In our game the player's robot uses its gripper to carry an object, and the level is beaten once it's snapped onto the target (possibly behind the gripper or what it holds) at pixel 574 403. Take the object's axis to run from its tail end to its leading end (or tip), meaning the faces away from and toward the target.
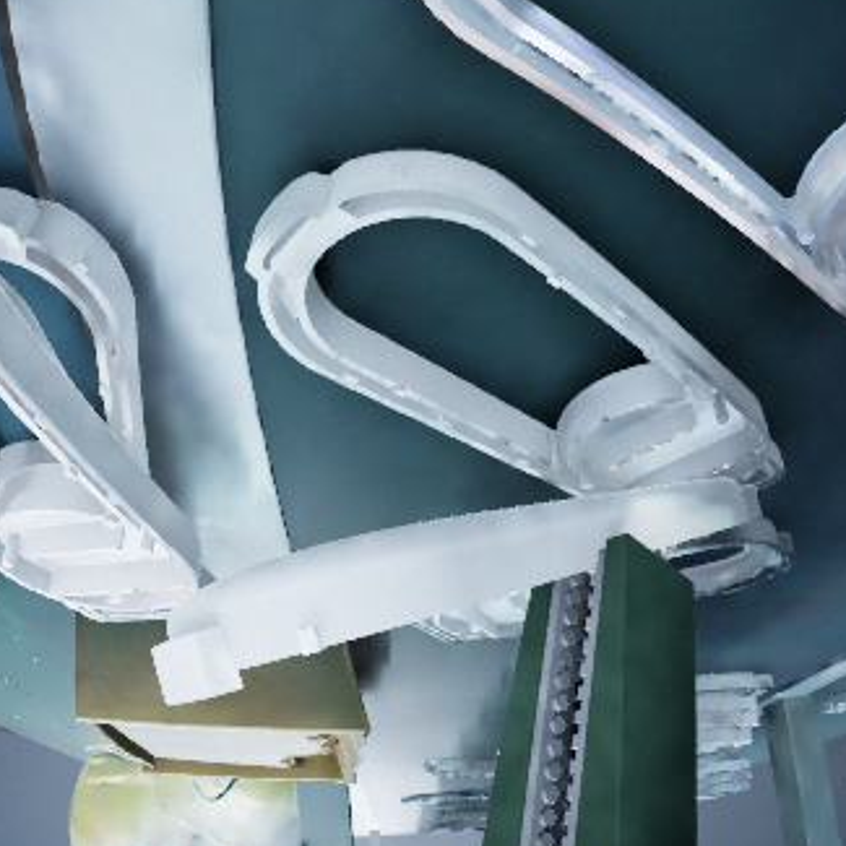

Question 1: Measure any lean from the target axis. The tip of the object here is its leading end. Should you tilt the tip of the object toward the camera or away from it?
away

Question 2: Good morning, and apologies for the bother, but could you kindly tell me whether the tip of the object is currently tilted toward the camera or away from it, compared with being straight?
Toward

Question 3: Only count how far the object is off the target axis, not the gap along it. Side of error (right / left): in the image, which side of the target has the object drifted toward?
Left

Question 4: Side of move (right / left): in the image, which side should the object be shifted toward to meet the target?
Right

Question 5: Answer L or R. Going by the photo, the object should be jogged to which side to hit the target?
R

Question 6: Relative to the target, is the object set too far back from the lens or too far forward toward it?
Too far forward toward the lens, 3.9 mm.

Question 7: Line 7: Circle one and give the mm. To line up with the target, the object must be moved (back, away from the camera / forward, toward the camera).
Back, away from the camera, 3.9 mm

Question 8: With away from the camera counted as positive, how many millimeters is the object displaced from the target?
-3.9 mm

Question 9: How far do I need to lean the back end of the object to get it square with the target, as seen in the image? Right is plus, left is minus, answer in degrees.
-10°

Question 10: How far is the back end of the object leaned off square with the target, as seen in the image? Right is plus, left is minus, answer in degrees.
10°
